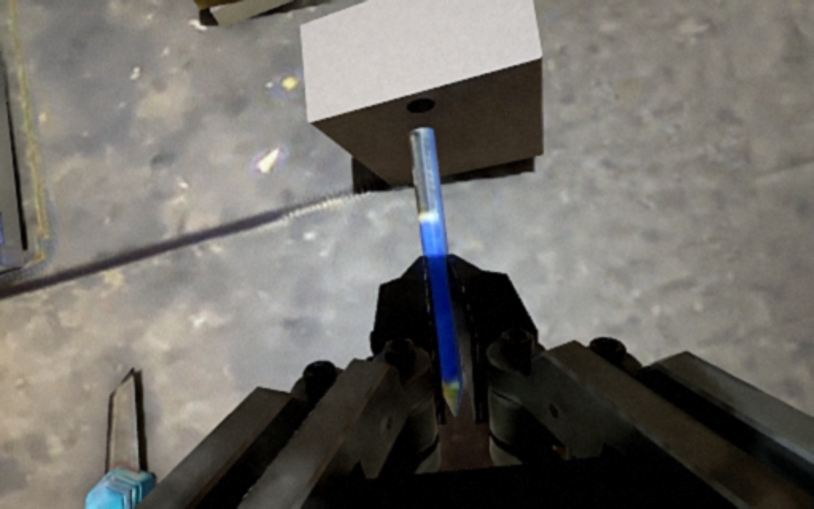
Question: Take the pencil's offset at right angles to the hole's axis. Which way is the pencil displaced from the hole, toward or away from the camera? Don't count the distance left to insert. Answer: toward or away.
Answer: away
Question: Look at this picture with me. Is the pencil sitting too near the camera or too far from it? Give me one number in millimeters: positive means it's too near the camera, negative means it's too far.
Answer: -4 mm
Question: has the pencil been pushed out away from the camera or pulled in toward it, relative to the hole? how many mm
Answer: pushed out away from the camera, 4 mm
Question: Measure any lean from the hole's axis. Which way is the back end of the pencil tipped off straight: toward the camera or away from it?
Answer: The back end is tipped away from the camera.
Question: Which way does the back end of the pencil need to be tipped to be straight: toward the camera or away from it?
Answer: The back end needs to be tipped toward the camera.
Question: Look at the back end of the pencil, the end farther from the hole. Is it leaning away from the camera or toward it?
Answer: Away
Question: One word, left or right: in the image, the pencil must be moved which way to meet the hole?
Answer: right
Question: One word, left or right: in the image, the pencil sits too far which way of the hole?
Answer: left
